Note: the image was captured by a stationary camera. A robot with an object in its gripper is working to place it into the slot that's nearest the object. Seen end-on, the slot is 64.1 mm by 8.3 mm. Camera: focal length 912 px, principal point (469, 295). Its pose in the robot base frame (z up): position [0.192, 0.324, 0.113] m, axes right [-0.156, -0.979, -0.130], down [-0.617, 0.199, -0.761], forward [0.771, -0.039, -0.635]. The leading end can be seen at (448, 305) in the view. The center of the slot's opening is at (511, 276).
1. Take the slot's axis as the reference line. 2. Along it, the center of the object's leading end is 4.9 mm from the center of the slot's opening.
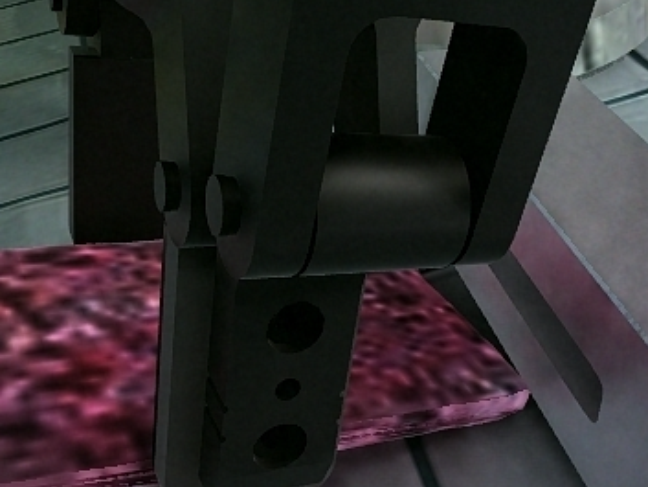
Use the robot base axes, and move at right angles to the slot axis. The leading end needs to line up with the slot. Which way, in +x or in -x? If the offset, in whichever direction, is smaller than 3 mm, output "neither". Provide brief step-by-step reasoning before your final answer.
Move down in the image ≈ -3.2 mm, along [-0.63, 0.05, -0.77]
Move away from the camera ≈ -21.2 mm, along [0.75, 0.28, -0.60]
x: -3.2 × -0.63 + -21.2 × 0.75 = -13.9 mm
=> -x
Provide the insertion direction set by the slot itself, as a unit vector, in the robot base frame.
[0.19, -0.96, -0.21]
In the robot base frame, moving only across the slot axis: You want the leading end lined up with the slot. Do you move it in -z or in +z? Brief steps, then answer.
Move down in the image ≈ -3.2 mm, along [-0.63, 0.05, -0.77]
Move away from the camera ≈ -21.2 mm, along [0.75, 0.28, -0.60]
z: -3.2 × -0.77 + -21.2 × -0.6 = 15.2 mm
=> +z
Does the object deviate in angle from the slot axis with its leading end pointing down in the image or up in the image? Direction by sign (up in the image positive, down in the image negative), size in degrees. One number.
-2
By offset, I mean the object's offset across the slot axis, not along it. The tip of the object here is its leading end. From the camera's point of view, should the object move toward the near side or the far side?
Toward the near side.
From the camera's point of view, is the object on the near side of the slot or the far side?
The far side.
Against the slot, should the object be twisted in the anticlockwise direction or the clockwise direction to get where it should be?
clockwise
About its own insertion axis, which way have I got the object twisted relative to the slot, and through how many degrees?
Counterclockwise, through 4 degrees.
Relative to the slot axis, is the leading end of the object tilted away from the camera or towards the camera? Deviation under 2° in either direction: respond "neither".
Away
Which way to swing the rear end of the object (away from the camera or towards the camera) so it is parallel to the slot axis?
Away
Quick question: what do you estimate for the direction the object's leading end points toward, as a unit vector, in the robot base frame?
[0.30, -0.89, -0.35]
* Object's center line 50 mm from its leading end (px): (164, 338)
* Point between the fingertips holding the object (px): (181, 340)
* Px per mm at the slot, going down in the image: 6.2
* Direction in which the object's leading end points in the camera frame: [0.87, -0.10, 0.49]
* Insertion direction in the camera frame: [0.94, -0.15, 0.31]
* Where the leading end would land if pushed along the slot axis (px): (473, 301)
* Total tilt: 11°
